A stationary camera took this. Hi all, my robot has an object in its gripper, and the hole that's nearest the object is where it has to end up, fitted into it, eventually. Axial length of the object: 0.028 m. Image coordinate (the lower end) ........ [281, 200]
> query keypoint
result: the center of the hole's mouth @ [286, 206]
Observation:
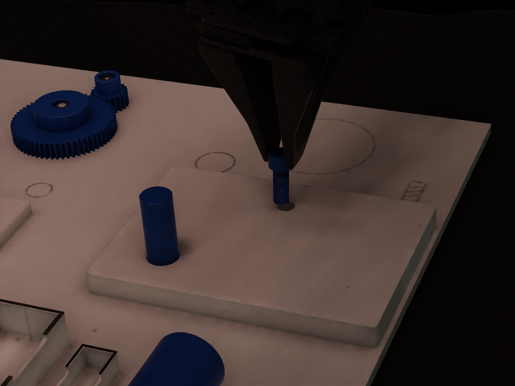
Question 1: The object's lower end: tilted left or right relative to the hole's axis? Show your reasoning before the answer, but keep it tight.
Lower end at [281, 200]
20 mm back along its center line: [280, 166]
If it were straight, that would be at [278, 168]
The difference has a component of 2.0 px right
At about 1.95 px/mm, that's 2.0 / 1.95 = 1.0 mm
Its tail end leans asin(1.0 / 20) = 3° that way, so its lower end points left
=> Left
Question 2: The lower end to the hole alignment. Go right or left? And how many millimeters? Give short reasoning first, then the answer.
Lower end at [281, 200], hole at [286, 206]
Gap along the axis ≈ 3.6 mm
Pushed straight in, it lands at [281, 206]
Its miss has a component of 4.6 px left
Scale that way ≈ 1.92 px/mm
Offset = 4.6 / 1.92 = 2.4 mm
=> Right, 2.4 mm
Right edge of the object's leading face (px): [289, 200]
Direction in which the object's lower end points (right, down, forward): [0.01, 0.88, 0.48]
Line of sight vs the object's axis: 61°
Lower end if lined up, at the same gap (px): [285, 200]
